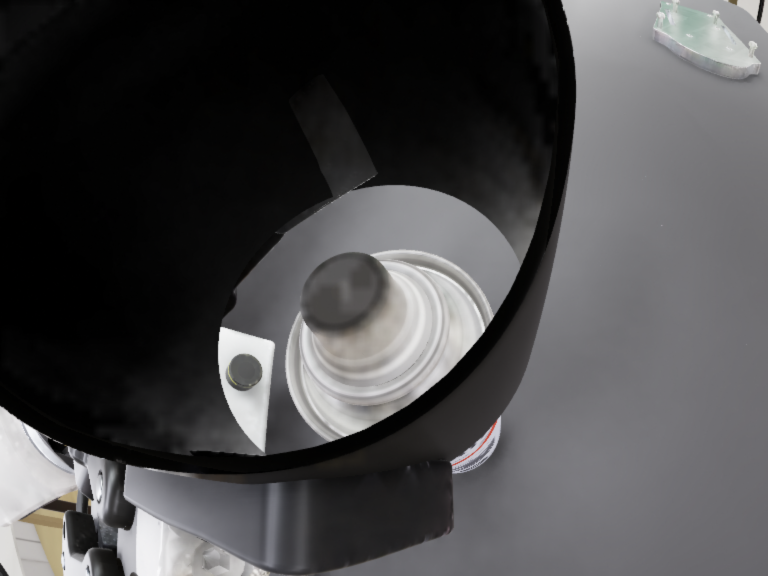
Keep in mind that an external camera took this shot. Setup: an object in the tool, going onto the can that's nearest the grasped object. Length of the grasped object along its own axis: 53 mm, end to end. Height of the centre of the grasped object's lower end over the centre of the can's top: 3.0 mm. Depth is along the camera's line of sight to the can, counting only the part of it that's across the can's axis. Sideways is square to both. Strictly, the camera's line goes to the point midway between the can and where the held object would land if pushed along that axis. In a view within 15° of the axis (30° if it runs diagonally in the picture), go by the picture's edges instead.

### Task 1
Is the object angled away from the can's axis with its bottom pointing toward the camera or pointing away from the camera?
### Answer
away

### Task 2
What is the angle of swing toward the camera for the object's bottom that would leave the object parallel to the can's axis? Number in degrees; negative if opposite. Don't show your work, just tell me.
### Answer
2

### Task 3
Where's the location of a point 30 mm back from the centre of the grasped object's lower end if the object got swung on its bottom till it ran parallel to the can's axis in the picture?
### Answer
(237, 156)

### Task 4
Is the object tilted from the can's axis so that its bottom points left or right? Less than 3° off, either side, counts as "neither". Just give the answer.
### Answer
neither

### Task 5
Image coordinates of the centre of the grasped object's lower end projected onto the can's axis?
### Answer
(333, 280)

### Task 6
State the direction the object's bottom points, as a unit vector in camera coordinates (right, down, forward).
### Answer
[0.26, 0.49, 0.83]

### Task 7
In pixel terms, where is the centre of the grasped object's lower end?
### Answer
(354, 307)

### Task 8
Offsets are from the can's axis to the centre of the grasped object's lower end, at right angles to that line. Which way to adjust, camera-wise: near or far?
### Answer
Far.

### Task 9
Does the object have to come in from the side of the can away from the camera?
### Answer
No

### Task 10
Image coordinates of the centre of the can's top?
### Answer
(340, 289)

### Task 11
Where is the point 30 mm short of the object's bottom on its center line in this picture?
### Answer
(246, 154)

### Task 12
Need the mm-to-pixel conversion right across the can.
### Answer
5.9

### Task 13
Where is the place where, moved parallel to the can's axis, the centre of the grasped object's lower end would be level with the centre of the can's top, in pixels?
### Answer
(361, 315)
